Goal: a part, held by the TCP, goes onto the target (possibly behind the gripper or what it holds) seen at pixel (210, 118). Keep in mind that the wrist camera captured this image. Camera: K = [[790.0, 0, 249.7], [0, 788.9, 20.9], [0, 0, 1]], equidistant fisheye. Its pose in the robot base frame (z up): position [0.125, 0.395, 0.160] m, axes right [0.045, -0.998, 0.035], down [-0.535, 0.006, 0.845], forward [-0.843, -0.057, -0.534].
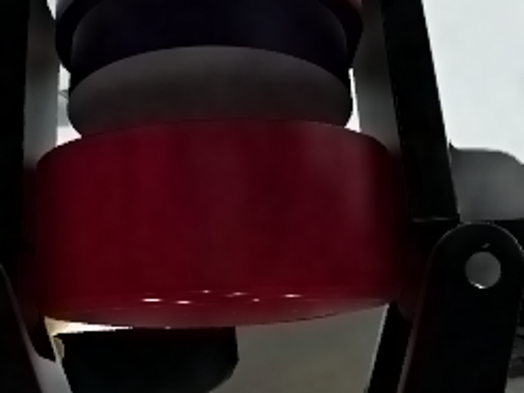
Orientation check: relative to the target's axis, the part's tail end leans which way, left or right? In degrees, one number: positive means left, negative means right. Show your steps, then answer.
Leading end at (212, 171)
20 mm back along its center line: (219, 311)
If it were straight, that would be at (215, 308)
The difference has a component of 4.0 px right
At about 7.4 px/mm, that's 4.0 / 7.4 = 0.5 mm
Its tail end leans asin(0.5 / 20) = 1° that way, so its leading end points left
Final answer: -1
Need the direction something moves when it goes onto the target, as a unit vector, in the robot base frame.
[0.00, 0.00, -1.00]
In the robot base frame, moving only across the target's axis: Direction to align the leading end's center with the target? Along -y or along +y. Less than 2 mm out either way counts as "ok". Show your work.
Move right ≈ -0.3 mm, along [0.01, -1.00, 0.00]
Move to the far side ≈ -0.5 mm, along [-1.00, -0.01, 0.00]
y: -0.3 × -1.0 + -0.5 × -0.01 = 0.3 mm
Final answer: ok
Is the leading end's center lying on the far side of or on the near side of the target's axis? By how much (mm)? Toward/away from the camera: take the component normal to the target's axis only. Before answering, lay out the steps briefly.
Leading end at (212, 171), target at (210, 118)
Gap along the axis ≈ 8.2 mm
Pushed straight on, it lands at (211, 120)
Its miss has a component of 1.5 px to the far side
Scale that way ≈ 2.89 px/mm
Offset = 1.5 / 2.89 = 0.5 mm
Final answer: 0.5 mm to the far side
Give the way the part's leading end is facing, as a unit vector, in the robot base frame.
[0.13, 0.03, -0.99]
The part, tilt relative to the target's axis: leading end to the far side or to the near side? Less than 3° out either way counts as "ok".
near side
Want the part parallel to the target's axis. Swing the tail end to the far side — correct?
no
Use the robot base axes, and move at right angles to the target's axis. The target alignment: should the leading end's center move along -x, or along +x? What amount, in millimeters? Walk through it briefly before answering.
Move right ≈ -0.3 mm, along [0.01, -1.00, 0.00]
Move to the far side ≈ -0.5 mm, along [-1.00, -0.01, 0.00]
x: -0.3 × 0.01 + -0.5 × -1.0 = 0.5 mm
Final answer: 0.5 mm +x
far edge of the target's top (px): (211, 171)
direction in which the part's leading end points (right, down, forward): [-0.06, -0.91, 0.42]
